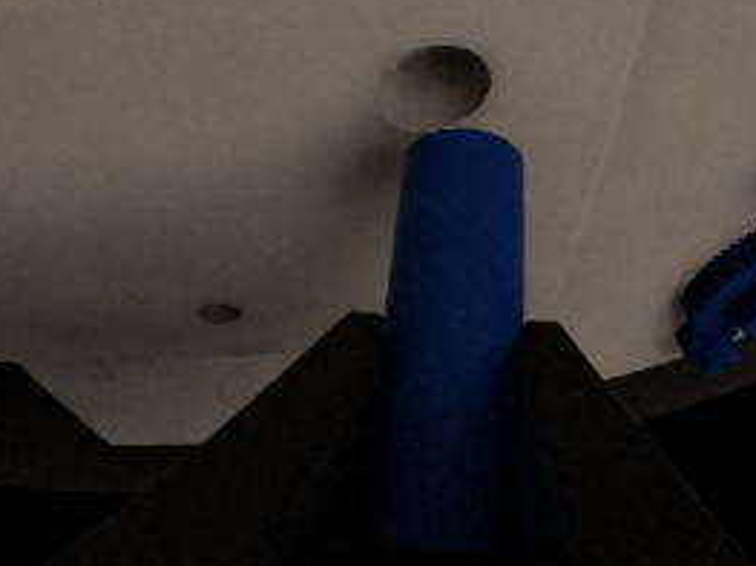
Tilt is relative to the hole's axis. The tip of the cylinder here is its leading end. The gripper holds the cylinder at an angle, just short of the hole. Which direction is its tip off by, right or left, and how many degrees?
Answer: Right, 16.3 degrees
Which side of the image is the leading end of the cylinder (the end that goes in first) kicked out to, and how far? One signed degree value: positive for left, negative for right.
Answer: -16.3°
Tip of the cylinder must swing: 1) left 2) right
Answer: 1
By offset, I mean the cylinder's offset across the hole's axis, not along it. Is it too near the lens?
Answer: No
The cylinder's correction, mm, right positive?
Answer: -1.2 mm
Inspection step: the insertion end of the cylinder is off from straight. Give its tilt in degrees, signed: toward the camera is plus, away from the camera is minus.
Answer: 1.9°
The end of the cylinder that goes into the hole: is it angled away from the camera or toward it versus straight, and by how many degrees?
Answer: Toward the camera, 1.9°
